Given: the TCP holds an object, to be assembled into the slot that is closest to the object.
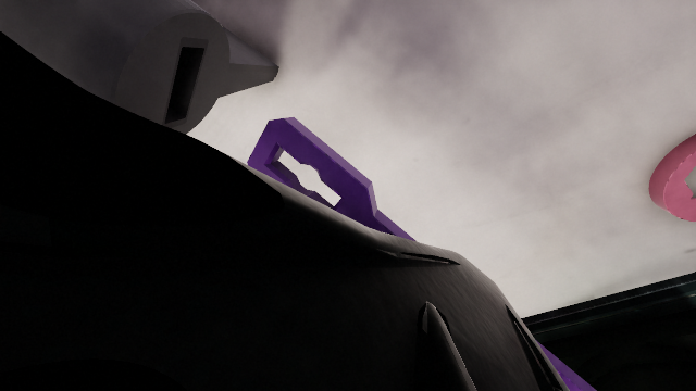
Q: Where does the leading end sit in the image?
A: (263, 140)
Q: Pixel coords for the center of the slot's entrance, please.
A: (184, 87)
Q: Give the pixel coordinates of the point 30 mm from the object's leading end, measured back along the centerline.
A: (347, 210)
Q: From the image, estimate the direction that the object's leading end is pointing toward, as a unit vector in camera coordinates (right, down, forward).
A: [-0.77, -0.64, -0.01]
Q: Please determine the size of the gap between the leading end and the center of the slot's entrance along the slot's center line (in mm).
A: 25.7 mm
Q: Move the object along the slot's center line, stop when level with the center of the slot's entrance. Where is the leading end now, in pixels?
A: (175, 82)
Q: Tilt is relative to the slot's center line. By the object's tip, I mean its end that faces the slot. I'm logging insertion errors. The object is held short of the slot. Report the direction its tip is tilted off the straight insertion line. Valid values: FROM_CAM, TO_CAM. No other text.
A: FROM_CAM
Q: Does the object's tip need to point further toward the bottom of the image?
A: Yes
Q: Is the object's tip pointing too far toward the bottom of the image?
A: No
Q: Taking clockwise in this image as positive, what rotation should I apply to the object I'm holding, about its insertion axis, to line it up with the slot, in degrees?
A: -2.2°
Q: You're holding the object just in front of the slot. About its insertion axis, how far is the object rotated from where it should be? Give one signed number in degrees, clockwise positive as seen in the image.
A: +2.2°
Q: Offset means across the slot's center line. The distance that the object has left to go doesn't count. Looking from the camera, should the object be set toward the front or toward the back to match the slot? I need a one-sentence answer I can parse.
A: It should be set toward the back.
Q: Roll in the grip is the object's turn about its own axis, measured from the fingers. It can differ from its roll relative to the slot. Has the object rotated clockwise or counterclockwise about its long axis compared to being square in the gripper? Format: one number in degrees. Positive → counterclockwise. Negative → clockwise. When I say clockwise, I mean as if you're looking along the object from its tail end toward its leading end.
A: -0.8
